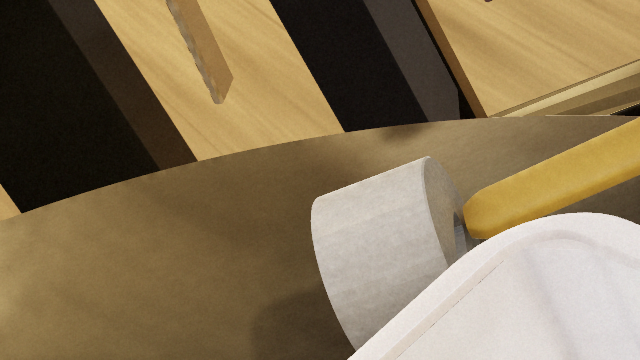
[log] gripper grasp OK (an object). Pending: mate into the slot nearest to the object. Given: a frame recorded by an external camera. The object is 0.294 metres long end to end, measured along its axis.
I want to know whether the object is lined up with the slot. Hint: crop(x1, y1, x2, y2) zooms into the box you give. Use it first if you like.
crop(350, 70, 640, 360)
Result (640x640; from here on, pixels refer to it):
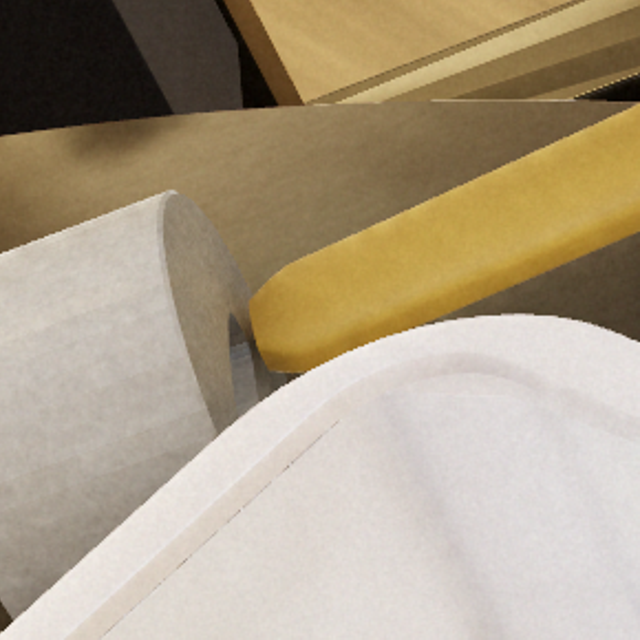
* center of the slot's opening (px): x=244, y=381
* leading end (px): x=259, y=336
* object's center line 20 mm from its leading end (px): x=402, y=277
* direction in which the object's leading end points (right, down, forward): [-0.90, 0.38, 0.21]
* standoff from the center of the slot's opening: 2 mm
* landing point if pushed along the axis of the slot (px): x=245, y=341
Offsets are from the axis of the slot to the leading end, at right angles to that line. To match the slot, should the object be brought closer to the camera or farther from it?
Closer
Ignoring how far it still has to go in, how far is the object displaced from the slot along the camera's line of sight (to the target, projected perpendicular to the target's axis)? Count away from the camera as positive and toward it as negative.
+9 mm
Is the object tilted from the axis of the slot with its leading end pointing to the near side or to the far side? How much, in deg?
3° to the near side
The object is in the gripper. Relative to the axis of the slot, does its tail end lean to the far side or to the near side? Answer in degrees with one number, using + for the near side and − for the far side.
-3
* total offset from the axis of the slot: 10 mm
